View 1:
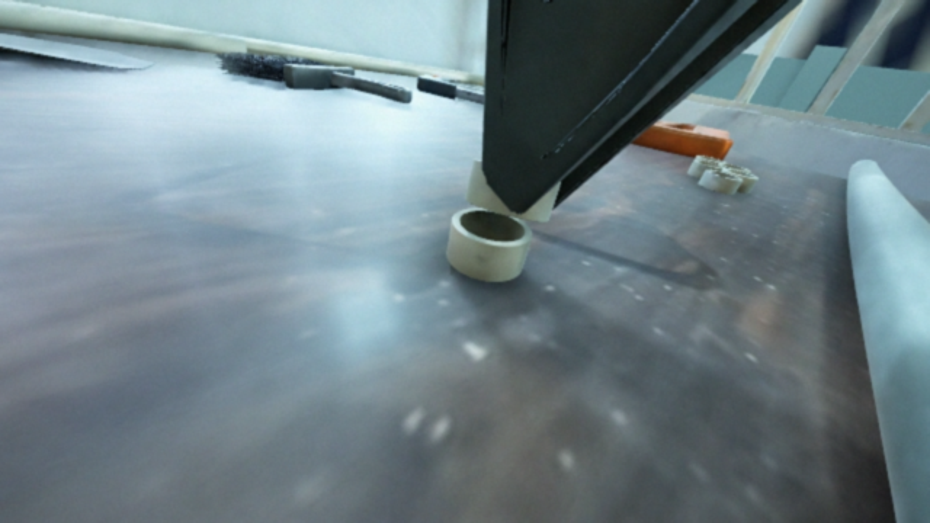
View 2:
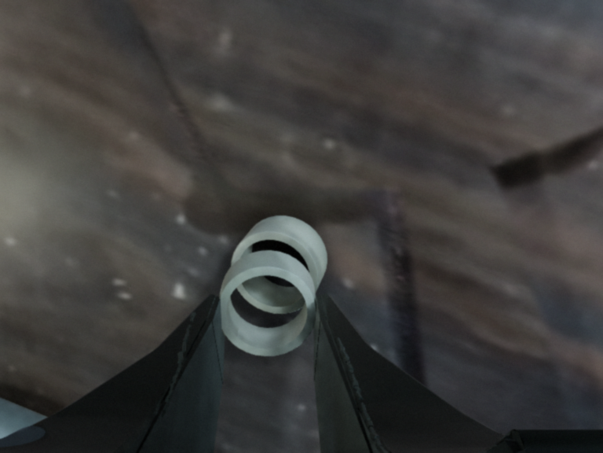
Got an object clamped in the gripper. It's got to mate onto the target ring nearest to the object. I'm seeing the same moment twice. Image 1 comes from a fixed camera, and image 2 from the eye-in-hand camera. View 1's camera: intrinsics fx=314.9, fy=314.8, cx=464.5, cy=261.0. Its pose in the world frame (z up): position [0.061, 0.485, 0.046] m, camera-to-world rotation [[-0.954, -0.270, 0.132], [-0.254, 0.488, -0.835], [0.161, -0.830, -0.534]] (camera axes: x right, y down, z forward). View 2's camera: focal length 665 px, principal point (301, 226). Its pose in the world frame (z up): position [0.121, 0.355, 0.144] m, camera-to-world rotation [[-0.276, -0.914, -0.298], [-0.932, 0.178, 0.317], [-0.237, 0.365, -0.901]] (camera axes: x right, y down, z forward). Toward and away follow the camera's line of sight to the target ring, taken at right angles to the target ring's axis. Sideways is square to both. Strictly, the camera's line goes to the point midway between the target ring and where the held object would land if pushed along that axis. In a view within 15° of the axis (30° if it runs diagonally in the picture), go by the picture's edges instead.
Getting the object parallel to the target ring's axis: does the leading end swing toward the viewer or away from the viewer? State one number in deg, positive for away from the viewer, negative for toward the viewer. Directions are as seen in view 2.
-10

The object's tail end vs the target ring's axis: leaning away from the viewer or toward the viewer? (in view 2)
toward

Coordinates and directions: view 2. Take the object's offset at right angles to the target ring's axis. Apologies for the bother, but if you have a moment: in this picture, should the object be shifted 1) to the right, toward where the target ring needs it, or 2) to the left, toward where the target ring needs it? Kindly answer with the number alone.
2

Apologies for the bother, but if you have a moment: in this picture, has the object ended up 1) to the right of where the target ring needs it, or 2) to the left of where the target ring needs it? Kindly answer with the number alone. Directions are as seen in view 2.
1

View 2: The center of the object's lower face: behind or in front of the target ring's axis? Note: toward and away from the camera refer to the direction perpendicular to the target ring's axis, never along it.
behind

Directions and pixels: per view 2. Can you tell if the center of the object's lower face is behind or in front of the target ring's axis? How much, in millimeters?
behind, 2.1 mm

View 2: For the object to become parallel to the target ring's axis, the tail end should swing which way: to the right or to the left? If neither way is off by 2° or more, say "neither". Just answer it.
left

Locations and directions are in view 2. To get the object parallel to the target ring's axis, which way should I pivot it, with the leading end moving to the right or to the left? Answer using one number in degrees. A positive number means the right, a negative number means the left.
11

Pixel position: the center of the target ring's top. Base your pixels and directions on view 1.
(492, 225)

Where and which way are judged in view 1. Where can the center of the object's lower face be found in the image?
(505, 209)

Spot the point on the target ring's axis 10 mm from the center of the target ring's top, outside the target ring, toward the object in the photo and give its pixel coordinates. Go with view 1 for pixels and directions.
(501, 187)

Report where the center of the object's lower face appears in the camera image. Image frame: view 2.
(268, 293)

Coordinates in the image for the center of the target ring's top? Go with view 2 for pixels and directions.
(273, 274)

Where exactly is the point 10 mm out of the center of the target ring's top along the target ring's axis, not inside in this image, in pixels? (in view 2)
(261, 293)

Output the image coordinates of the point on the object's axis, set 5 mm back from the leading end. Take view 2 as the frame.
(267, 303)

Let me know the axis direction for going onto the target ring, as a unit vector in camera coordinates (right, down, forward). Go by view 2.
[0.24, -0.36, 0.90]

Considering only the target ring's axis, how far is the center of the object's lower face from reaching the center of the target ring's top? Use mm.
5.1 mm

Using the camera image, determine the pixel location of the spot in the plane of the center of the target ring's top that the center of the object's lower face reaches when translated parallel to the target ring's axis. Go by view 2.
(274, 283)

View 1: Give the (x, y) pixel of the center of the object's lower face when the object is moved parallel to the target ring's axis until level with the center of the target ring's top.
(501, 228)

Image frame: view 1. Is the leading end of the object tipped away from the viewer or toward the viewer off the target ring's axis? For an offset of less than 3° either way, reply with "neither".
toward

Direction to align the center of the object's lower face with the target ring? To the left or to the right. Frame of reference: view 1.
left

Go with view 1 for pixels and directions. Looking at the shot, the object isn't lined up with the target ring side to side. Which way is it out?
Right
